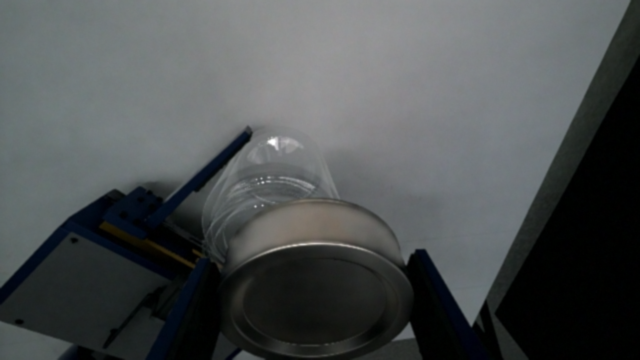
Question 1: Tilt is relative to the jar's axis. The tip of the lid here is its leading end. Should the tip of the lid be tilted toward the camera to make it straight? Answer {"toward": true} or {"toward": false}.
{"toward": false}
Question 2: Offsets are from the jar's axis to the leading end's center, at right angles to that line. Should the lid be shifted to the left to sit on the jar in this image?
Yes
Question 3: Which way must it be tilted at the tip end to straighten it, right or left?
left
